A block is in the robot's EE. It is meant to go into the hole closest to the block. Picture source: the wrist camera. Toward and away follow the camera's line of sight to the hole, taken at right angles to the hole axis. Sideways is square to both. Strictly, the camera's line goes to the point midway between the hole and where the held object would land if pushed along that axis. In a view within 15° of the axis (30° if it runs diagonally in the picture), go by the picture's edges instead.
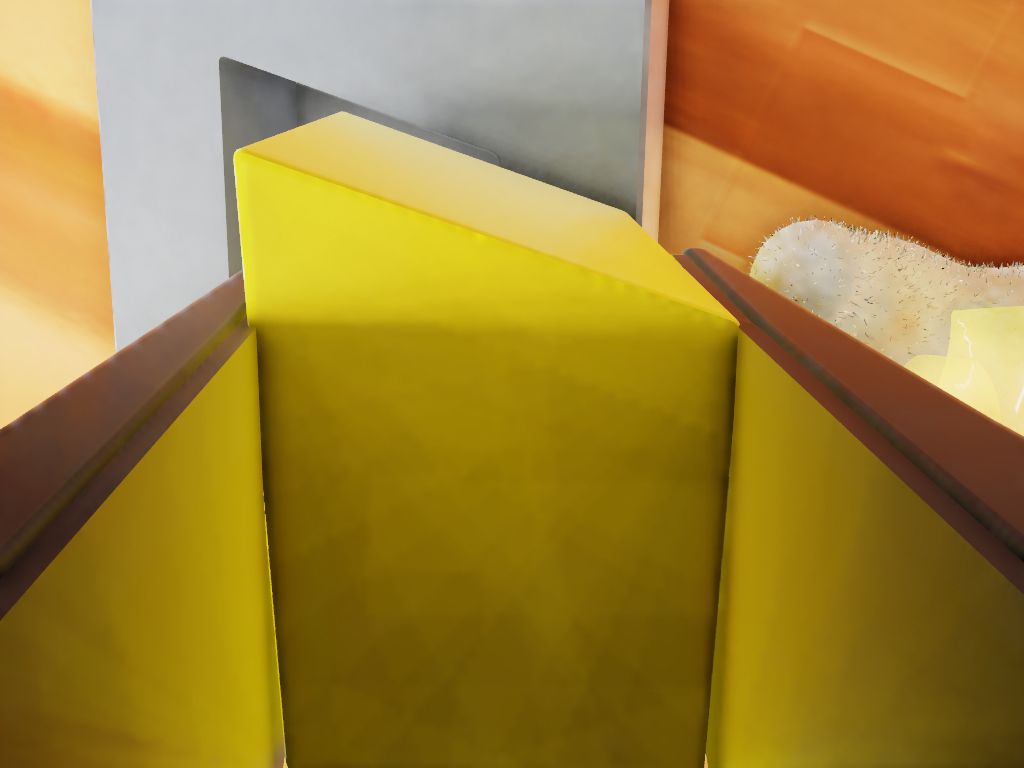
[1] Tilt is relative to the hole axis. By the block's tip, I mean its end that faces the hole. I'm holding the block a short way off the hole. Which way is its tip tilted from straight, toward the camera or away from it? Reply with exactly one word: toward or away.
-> away
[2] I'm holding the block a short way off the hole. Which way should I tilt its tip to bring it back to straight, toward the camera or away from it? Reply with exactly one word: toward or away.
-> toward
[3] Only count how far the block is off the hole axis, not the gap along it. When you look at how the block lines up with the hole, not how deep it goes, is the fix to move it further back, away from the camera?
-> Yes
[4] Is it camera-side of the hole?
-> Yes.
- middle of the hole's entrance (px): (359, 304)
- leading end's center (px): (487, 362)
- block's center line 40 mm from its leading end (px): (497, 565)
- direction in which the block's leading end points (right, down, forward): [-0.04, -0.32, 0.95]
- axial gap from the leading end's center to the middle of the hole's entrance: 6.5 mm
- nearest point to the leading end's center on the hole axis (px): (336, 312)
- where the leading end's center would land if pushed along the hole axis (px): (502, 351)
